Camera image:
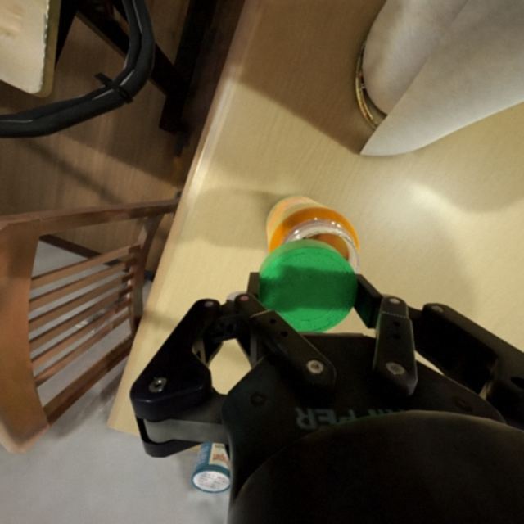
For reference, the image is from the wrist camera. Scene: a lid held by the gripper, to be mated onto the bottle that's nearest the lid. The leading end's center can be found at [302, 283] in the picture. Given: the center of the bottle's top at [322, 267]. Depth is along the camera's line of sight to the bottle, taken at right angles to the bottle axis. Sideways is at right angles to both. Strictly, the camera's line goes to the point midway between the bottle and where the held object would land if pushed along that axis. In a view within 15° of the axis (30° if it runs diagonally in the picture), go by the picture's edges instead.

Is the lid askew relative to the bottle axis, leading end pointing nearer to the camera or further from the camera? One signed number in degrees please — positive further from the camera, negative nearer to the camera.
-1

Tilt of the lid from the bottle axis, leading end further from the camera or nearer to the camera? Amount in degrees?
Nearer, 1°

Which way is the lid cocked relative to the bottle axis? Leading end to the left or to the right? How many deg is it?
0°

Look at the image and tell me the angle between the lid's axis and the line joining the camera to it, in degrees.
29°

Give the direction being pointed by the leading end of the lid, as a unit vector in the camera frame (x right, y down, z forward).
[0.00, -0.37, 0.93]

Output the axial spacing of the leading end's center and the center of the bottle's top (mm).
18 mm

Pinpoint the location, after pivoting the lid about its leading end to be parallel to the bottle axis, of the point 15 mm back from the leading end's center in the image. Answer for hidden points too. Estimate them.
[306, 292]

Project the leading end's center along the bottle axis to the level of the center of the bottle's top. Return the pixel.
[298, 273]
